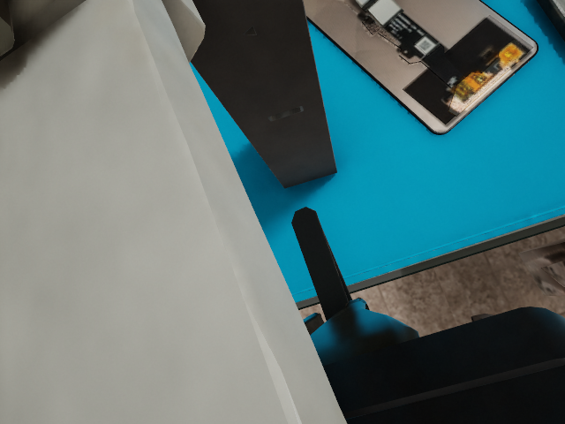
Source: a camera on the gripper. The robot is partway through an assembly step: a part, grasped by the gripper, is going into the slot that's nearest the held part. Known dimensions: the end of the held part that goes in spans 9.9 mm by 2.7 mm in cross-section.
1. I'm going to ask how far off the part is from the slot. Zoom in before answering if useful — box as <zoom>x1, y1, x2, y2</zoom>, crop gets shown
<zoom>140, 80, 400, 340</zoom>
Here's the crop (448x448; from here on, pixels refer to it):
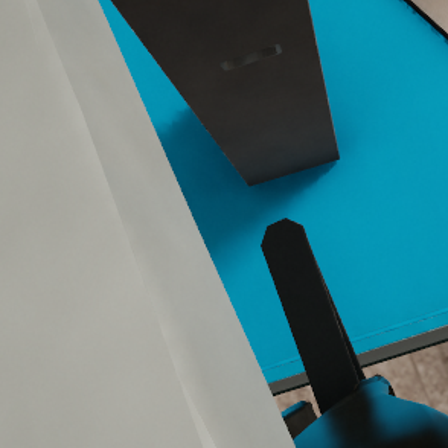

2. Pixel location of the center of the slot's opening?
(250, 57)

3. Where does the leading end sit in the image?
(277, 220)

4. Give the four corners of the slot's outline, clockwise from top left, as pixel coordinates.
(224, 62), (274, 45), (277, 53), (227, 69)

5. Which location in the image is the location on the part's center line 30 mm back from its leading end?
(334, 369)

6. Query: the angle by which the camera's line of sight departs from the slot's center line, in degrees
62 degrees

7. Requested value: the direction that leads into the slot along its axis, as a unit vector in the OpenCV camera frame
[-0.24, -0.94, 0.24]

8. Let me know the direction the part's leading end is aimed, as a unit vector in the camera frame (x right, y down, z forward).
[-0.35, -0.93, 0.15]

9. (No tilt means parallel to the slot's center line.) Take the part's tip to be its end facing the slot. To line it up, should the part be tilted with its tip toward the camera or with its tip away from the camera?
Tilt it 6° with its tip away from the camera.

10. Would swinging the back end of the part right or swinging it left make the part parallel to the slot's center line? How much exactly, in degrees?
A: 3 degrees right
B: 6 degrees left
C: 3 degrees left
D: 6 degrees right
B

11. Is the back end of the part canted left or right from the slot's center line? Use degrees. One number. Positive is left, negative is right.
-6

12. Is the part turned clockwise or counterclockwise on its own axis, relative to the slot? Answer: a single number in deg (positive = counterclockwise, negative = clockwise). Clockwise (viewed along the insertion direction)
16

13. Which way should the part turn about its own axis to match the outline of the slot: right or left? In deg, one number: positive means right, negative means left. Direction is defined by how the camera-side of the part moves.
16

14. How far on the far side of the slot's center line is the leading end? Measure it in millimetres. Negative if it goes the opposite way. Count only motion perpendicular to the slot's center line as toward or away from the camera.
0.1

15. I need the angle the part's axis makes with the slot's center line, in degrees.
8 degrees
